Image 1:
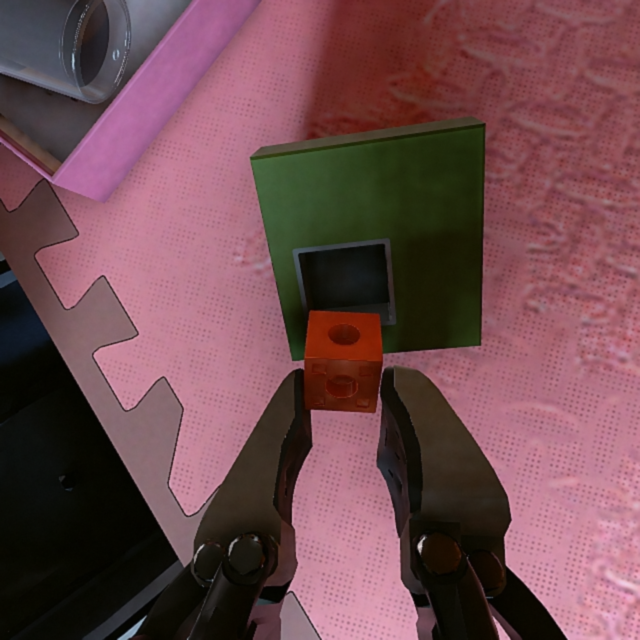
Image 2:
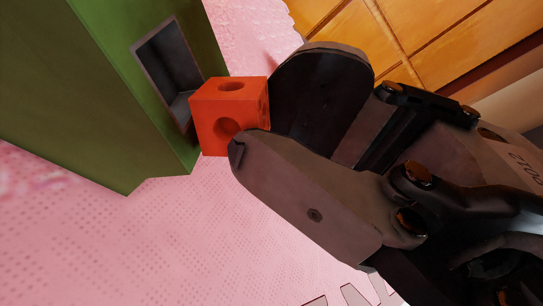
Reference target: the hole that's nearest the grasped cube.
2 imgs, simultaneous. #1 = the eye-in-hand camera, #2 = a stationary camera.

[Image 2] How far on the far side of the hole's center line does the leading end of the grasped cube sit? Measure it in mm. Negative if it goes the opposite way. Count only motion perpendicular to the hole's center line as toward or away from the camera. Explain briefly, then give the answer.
Image 2: leading end at [206, 115], hole at [178, 74]
Image 1: leading end at [342, 338], hole at [346, 288]
Let g be the gap along the axis, d the offset away from image 2's camera, and s the offset downward in image 2
s ≈ 13.9 mm
In image 2 it looks 4.6 mm out along the axis: 0.85 g + 0.52 d - 0.05 s = 4.6
In image 1 it looks -0.1 mm across the axis (right is positive): 0.95 d - 0.3 s = -0.1
Solving: g = 3.6 mm, d = 4.3 mm
=> 4.3

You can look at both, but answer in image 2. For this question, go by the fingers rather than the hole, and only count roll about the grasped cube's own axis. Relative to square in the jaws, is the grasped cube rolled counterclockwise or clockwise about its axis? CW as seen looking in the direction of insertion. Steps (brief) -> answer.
Across its leading end, its midline runs from [200, 86] to [212, 140]
Square in the fingers, that would run from [198, 88] to [213, 138]
So it's rolled about 7° clockwise
=> clockwise

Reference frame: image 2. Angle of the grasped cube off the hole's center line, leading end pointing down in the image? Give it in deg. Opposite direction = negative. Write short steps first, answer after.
Leading end at [206, 115]
10 mm back along its center line: [235, 115]
If it were straight, that would be at [234, 111]
The difference has a component of 4.5 px down in the image
At about 3.12 px/mm, that's 4.5 / 3.12 = 1.4 mm
Its back end leans asin(1.4 / 10) = 8° that way, so its leading end points up in the image
=> -8

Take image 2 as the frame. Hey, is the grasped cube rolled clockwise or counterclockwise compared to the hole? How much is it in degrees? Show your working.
Across its leading end, its midline runs from [200, 86] to [212, 140]
Matched to the hole, that would run from [197, 88] to [213, 137]
So it's rolled about 10° clockwise
=> 10 deg clockwise

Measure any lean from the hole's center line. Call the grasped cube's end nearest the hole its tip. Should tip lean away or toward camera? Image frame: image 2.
away

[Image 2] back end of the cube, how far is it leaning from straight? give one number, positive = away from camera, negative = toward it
+4°
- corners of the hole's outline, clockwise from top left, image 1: [297, 253], [384, 243], [391, 320], [311, 328]
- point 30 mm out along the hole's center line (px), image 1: [342, 343]
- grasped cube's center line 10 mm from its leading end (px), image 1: [342, 361]
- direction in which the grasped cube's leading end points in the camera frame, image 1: [0.05, -0.62, 0.78]
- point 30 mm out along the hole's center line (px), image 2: [273, 55]
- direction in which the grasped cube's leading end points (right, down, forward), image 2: [-0.99, -0.03, 0.14]
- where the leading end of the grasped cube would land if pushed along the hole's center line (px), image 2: [196, 116]
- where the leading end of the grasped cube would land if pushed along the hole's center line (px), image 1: [343, 331]
